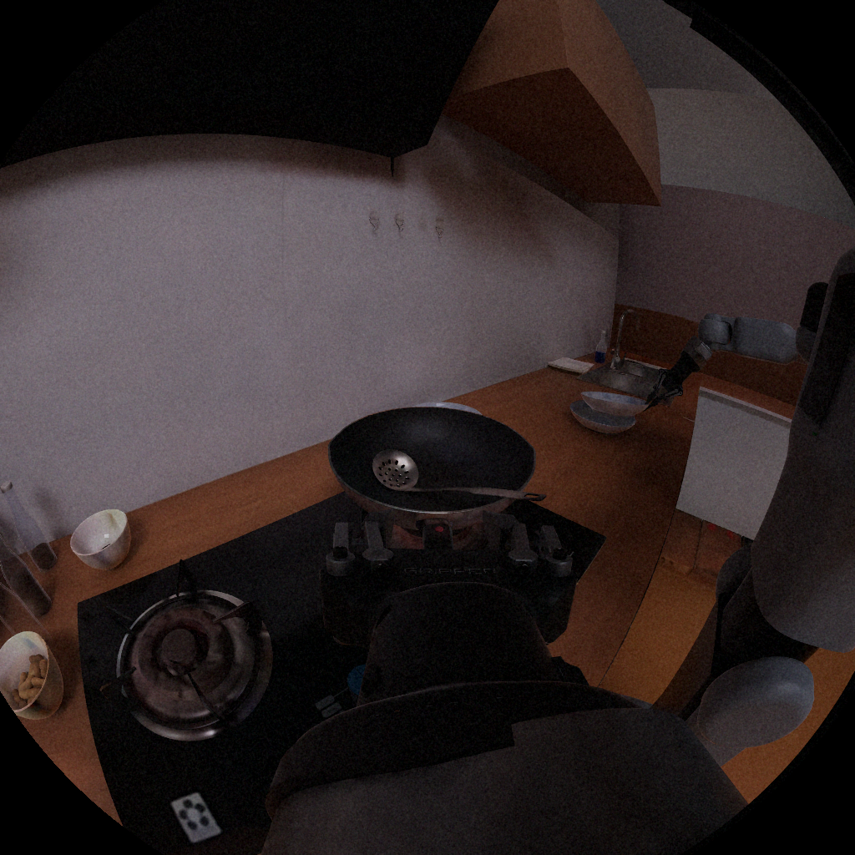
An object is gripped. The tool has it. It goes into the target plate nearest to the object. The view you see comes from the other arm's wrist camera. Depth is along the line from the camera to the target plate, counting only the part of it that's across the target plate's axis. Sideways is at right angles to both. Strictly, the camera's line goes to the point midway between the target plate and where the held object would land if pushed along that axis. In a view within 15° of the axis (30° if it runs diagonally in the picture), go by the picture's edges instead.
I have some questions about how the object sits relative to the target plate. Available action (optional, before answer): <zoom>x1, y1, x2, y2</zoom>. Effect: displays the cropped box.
<zoom>570, 320, 710, 460</zoom>
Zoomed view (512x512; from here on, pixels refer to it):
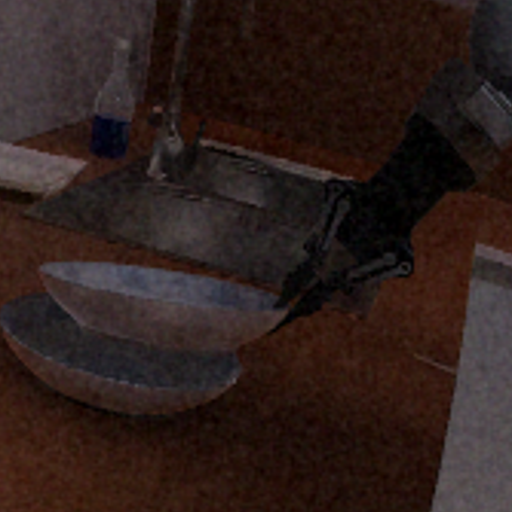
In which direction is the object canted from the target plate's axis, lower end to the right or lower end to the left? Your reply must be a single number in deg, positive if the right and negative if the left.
5
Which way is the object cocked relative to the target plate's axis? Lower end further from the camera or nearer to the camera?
Nearer
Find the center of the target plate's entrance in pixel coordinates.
(121, 337)
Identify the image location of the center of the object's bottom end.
(157, 336)
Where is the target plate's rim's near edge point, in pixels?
(110, 378)
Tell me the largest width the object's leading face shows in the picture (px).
162
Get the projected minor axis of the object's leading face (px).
26
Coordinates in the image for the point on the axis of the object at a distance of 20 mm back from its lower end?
(161, 311)
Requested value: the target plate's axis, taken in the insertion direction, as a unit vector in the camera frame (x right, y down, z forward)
[-0.02, 0.91, 0.41]
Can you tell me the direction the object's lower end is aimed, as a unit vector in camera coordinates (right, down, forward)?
[-0.03, 0.97, 0.25]
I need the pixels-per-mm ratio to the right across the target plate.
1.2
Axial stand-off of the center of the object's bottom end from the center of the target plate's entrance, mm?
Unclear from this far: about 0 to 37 mm. A closer look would help.
